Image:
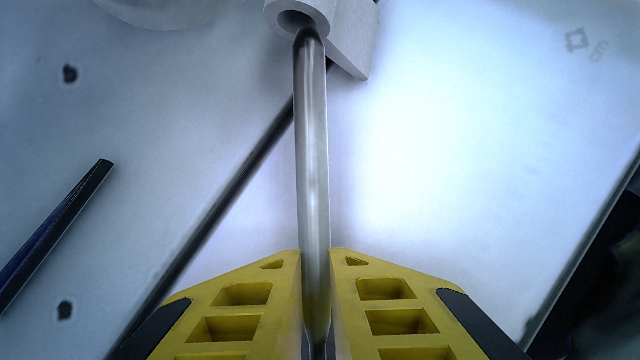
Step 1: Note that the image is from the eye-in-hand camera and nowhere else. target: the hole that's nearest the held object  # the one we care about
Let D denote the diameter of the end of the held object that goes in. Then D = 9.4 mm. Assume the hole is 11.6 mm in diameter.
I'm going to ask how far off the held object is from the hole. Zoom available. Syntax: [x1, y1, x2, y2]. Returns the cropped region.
[220, 0, 410, 190]
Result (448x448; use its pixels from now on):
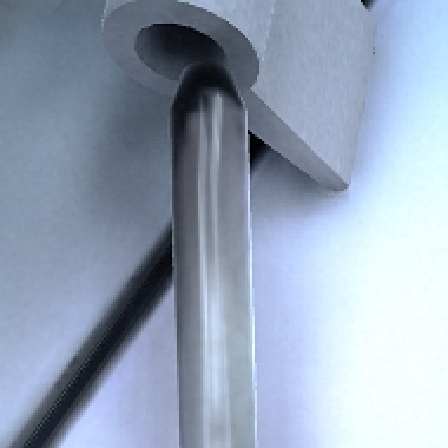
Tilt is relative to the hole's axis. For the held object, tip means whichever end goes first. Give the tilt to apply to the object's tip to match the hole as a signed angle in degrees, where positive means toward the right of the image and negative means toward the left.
+14°
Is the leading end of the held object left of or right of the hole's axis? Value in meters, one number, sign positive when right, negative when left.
0.0034
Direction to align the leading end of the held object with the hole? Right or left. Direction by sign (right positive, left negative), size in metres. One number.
-0.0034
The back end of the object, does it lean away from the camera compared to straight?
Yes
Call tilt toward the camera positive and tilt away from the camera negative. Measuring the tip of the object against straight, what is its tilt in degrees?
+7°
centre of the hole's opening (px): (181, 55)
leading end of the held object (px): (206, 72)
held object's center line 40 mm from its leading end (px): (217, 401)
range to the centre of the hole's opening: 10.3 cm
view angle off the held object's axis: 66°
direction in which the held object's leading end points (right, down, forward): [-0.03, -1.00, -0.02]
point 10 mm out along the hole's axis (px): (165, 131)
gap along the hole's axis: 0.0015 m
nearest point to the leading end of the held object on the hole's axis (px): (178, 66)
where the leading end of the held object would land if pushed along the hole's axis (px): (208, 61)
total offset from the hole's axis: 0.0034 m
